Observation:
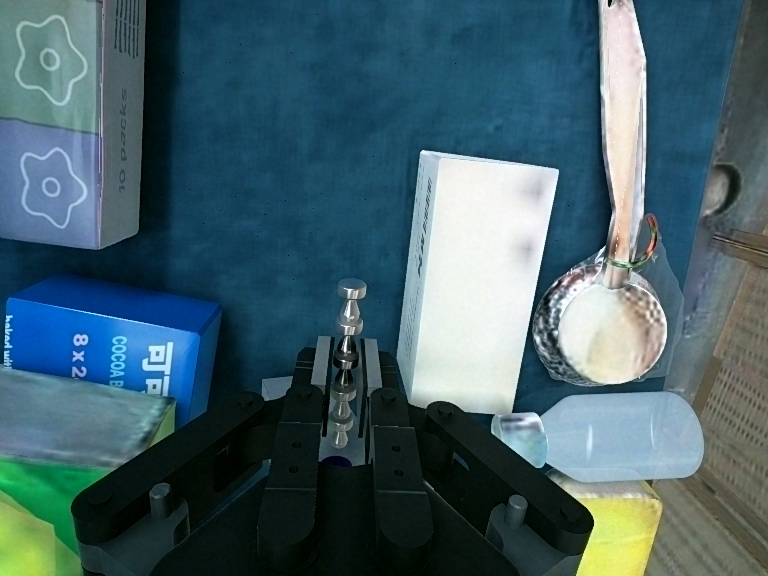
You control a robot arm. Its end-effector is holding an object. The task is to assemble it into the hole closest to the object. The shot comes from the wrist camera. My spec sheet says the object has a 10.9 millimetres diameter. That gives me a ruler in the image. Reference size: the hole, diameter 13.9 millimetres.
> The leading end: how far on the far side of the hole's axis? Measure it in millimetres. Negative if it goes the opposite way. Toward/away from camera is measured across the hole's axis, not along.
-3.7
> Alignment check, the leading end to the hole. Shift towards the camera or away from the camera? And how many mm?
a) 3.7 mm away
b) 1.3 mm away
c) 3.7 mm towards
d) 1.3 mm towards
a
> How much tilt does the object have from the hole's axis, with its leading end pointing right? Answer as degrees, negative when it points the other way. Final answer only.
-1
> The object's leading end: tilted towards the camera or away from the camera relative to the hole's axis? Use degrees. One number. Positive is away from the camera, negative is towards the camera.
8
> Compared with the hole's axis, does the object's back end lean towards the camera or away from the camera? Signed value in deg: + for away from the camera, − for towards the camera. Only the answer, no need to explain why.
-8
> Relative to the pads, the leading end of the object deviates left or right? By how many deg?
0 deg
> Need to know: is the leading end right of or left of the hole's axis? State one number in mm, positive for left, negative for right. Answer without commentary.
-0.6
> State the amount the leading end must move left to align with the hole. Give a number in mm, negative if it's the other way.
0.6
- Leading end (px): (338, 444)
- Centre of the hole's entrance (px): (335, 465)
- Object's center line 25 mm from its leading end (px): (342, 398)
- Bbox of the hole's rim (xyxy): [320, 456, 350, 475]
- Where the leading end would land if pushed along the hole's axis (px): (336, 470)
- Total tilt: 8 deg
